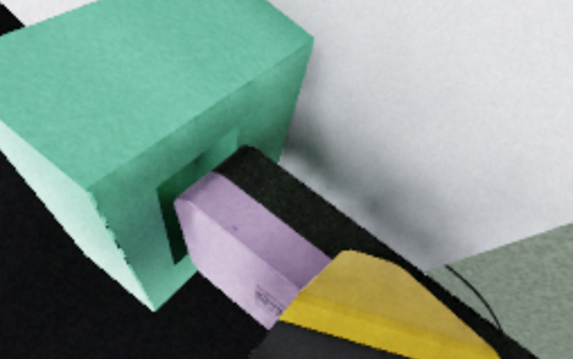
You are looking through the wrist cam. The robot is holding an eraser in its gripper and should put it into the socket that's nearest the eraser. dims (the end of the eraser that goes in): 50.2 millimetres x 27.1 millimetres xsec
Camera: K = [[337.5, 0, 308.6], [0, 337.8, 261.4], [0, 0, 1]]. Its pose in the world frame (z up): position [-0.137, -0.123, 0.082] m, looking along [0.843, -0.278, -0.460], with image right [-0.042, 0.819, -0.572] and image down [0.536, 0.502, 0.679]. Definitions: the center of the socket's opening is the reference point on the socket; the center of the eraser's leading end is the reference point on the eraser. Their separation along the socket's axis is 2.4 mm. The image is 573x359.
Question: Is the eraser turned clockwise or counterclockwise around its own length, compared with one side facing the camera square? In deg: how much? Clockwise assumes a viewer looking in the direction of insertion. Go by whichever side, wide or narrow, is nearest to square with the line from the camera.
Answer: clockwise, 23.7 degrees

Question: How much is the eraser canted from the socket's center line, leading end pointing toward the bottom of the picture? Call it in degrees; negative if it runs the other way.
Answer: 0.7

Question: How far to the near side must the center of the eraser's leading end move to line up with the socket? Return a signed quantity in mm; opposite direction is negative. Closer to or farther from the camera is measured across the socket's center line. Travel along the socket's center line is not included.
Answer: 0.0

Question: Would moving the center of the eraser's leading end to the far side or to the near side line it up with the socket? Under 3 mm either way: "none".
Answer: none

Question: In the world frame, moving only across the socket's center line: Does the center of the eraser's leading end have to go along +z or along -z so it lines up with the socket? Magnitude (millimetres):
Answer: +z, 1.5 mm

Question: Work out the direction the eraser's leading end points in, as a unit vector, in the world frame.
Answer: [-0.17, -0.98, -0.03]

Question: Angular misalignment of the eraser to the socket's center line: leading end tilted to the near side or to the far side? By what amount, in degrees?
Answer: far side, 6.2 degrees

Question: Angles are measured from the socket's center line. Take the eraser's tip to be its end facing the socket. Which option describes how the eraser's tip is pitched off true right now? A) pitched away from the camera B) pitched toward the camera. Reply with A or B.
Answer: A

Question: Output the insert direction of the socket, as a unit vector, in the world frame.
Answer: [-0.28, -0.96, 0.00]
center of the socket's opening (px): (201, 206)
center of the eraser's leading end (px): (210, 207)
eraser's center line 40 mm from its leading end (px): (301, 279)
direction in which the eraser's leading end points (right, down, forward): [-0.78, -0.61, 0.14]
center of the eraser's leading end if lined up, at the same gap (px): (207, 210)
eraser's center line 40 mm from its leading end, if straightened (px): (300, 281)
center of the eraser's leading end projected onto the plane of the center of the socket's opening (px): (204, 202)
